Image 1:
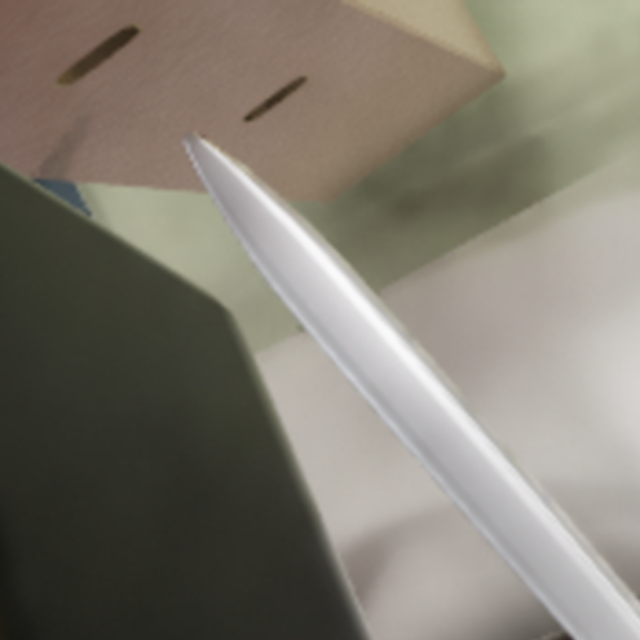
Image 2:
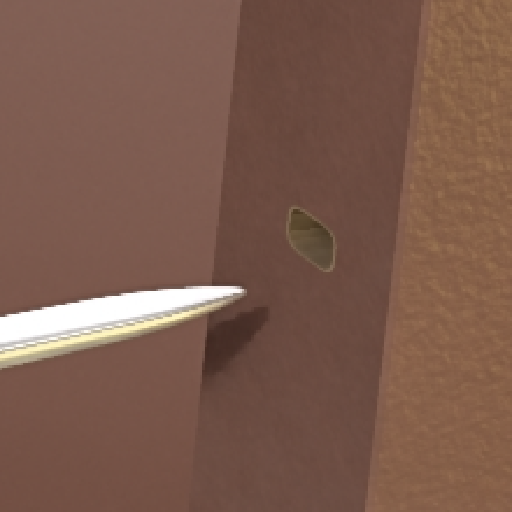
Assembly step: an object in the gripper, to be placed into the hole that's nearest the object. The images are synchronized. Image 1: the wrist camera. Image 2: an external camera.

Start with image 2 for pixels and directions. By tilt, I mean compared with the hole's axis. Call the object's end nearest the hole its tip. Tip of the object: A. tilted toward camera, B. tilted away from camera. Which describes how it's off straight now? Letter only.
B
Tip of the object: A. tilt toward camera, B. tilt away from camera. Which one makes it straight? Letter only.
A
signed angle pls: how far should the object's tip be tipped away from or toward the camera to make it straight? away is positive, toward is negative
-7°
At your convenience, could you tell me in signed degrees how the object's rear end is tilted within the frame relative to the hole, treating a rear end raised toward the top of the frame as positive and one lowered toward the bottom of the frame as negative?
-4°
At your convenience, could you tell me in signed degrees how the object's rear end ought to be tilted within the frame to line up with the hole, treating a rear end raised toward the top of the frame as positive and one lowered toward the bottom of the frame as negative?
+4°
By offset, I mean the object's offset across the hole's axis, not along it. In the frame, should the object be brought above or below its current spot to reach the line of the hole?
Above
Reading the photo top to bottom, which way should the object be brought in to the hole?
Toward the top
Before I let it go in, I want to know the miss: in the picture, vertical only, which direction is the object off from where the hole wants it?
Down
